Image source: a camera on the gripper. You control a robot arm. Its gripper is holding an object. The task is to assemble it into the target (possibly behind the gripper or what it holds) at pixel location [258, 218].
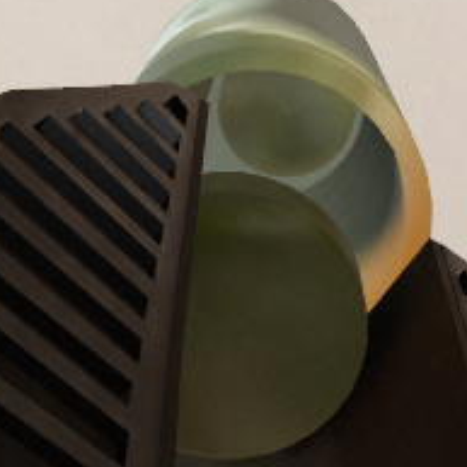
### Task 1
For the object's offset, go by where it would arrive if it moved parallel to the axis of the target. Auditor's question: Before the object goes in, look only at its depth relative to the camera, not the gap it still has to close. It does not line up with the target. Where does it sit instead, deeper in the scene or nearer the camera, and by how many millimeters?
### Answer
Deeper in the scene, 3.1 mm
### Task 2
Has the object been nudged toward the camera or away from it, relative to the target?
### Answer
Away from it
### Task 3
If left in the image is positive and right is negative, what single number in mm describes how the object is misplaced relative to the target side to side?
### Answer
+2.6 mm
